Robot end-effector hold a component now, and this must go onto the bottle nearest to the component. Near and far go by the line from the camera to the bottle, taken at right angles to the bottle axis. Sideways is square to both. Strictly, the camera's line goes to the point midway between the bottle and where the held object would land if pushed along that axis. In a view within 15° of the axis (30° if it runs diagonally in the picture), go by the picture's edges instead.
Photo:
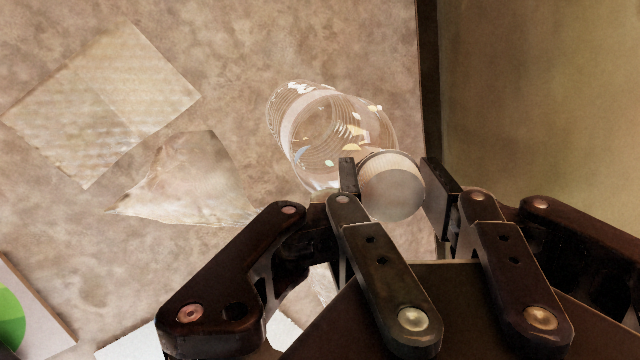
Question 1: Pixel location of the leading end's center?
[386, 179]

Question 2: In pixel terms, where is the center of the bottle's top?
[375, 176]

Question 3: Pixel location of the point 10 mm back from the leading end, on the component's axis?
[390, 190]

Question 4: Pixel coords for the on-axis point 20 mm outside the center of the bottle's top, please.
[393, 190]

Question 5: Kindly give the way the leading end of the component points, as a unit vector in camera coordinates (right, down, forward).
[0.00, -0.48, 0.88]

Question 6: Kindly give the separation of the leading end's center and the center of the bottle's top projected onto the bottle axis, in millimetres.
7.0

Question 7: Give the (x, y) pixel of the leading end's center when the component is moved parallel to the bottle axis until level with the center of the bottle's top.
[380, 174]

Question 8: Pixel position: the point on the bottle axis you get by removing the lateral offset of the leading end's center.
[381, 180]

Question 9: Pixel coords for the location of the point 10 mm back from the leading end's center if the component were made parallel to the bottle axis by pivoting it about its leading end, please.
[396, 186]

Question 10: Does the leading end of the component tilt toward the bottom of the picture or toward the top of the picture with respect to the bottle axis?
up

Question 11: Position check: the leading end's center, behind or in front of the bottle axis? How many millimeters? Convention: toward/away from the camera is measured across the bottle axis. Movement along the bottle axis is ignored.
1.7 mm behind

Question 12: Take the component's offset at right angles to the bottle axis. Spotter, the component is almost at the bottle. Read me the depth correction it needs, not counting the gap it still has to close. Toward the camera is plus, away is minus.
+1.7 mm

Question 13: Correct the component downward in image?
Yes
